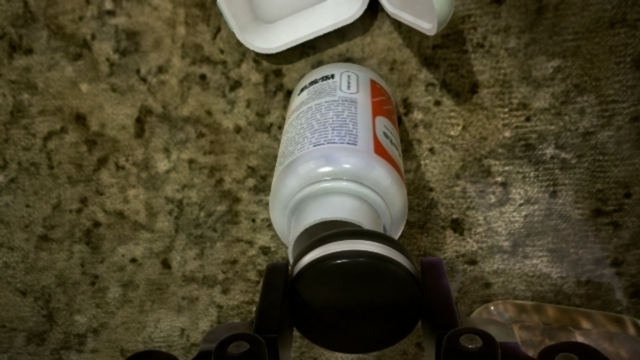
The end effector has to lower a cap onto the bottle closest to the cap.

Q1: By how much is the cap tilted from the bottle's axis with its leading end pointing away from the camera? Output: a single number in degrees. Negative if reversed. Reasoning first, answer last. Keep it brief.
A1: Leading end at [354, 277]
10 mm back along its center line: [354, 300]
If it were straight, that would be at [353, 300]
The difference has a component of 0.1 px closer to the camera
At about 2.39 px/mm, that's 0.1 / 2.39 = 0.0 mm
Its tail end leans asin(0.0 / 10) = 0° that way
So: 0
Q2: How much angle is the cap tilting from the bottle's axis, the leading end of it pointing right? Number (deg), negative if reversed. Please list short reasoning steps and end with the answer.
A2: Leading end at [354, 277]
10 mm back along its center line: [354, 300]
If it were straight, that would be at [353, 300]
The difference has a component of 0.4 px right
At about 3.37 px/mm, that's 0.4 / 3.37 = 0.1 mm
Its tail end leans asin(0.1 / 10) = 1° that way, so its leading end points left
So: -1
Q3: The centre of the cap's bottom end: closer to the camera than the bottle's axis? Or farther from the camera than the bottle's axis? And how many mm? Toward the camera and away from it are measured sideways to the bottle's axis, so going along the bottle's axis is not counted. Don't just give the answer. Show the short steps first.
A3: Leading end at [354, 277], bottle at [335, 255]
Gap along the axis ≈ 10.3 mm
Pushed straight on, it lands at [354, 255]
Its miss has a component of 0.8 px closer to the camera
Scale that way ≈ 2.31 px/mm
Offset = 0.8 / 2.31 = 0.3 mm
So: closer, 0.3 mm
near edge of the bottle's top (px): [336, 216]
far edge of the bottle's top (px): [335, 290]
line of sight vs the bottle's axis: 42°
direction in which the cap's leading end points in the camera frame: [0.04, -0.56, 0.83]
